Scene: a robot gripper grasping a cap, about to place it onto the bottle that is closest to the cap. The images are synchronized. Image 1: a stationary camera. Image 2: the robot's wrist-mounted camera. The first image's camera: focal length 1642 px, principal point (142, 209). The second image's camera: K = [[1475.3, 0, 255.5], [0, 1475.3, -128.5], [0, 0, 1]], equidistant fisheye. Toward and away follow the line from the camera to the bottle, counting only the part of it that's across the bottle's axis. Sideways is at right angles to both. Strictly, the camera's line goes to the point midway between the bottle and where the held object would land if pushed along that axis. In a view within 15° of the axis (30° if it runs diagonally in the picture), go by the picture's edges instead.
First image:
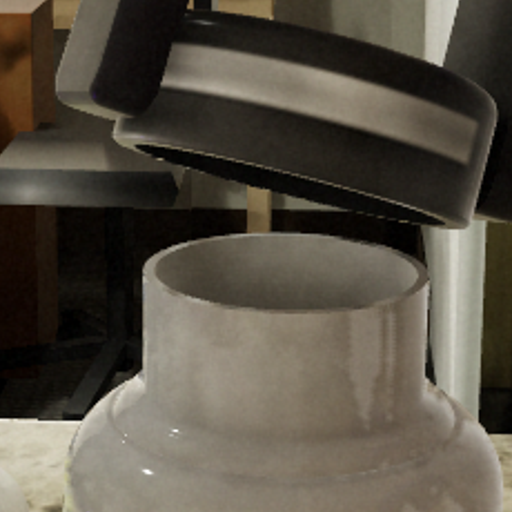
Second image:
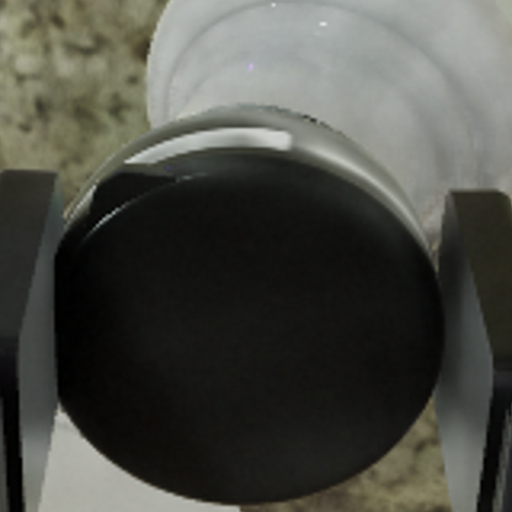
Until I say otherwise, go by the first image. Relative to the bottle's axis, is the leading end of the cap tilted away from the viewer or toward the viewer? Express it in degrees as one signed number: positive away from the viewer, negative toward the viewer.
-17
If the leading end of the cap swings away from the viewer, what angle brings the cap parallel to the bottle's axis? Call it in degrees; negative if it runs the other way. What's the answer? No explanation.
17
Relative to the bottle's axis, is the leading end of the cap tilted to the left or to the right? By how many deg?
left, 13°
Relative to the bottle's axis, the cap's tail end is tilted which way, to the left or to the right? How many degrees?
right, 13°
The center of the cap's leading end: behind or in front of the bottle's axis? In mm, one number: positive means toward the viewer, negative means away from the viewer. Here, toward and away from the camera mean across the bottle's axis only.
1
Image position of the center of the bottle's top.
(284, 270)
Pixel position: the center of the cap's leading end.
(288, 185)
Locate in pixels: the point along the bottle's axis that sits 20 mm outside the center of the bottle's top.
(288, 92)
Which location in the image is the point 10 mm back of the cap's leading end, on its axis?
(310, 97)
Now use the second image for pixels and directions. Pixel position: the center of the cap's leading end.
(244, 282)
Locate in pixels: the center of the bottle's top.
(273, 226)
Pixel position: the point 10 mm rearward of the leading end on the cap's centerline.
(242, 328)
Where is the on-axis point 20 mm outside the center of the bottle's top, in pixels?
(210, 338)
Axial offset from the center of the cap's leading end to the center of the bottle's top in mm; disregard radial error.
10 mm
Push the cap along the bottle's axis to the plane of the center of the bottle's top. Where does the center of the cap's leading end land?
(274, 230)
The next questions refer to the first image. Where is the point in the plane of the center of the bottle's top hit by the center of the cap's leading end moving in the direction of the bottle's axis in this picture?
(286, 271)
